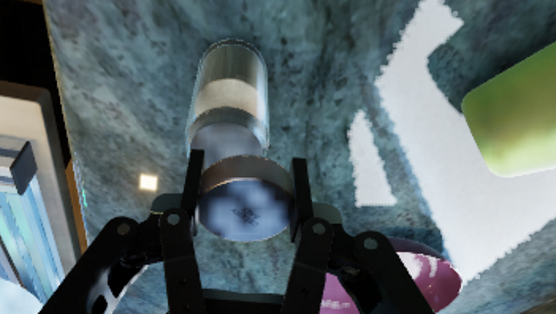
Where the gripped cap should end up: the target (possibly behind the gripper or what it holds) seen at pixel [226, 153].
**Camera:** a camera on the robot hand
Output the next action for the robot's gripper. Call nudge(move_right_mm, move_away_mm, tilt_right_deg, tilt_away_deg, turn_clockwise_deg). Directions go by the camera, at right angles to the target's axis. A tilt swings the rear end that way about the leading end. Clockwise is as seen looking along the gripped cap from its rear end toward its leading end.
nudge(-10.4, -5.6, 0, 1, 0)
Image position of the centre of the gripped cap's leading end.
[245, 190]
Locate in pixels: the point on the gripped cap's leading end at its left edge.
[197, 187]
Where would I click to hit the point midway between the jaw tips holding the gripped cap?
[246, 162]
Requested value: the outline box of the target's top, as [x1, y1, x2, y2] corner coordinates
[186, 120, 266, 181]
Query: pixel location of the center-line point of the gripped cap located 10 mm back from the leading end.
[245, 205]
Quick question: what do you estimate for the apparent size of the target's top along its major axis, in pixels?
81 px
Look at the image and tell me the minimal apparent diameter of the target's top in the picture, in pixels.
60 px
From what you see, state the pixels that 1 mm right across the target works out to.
2.0
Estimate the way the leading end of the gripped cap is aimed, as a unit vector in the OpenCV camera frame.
[0.04, -0.72, 0.69]
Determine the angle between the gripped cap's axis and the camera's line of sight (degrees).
46°
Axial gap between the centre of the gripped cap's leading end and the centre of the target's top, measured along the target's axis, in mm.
19 mm
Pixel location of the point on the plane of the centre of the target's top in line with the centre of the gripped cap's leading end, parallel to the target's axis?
[246, 163]
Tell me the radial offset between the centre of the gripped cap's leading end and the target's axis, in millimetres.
12 mm
